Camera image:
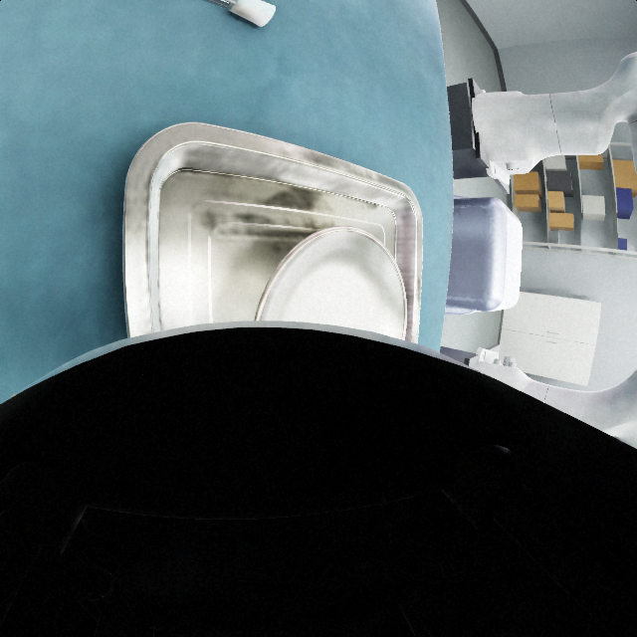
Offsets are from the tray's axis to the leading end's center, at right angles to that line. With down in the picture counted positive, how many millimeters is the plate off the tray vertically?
26.8 mm

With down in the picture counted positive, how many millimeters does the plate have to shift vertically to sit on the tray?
-26.8 mm

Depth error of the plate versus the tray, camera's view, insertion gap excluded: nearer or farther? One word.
farther
